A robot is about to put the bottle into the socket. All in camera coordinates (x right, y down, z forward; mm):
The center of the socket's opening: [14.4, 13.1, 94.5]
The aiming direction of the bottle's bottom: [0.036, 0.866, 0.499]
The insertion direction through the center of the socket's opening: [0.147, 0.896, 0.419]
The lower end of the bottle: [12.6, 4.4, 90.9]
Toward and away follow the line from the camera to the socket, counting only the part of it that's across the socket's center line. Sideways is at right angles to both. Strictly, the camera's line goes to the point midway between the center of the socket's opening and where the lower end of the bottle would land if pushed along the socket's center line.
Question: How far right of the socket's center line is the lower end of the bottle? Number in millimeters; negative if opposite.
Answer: 0
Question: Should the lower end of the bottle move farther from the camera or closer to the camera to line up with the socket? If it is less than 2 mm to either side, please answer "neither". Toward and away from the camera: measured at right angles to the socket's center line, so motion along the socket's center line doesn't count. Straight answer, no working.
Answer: neither
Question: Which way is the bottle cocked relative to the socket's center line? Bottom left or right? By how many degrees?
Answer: left, 7 deg
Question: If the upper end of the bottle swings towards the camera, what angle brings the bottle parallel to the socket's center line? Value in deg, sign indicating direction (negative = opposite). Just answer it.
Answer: -4
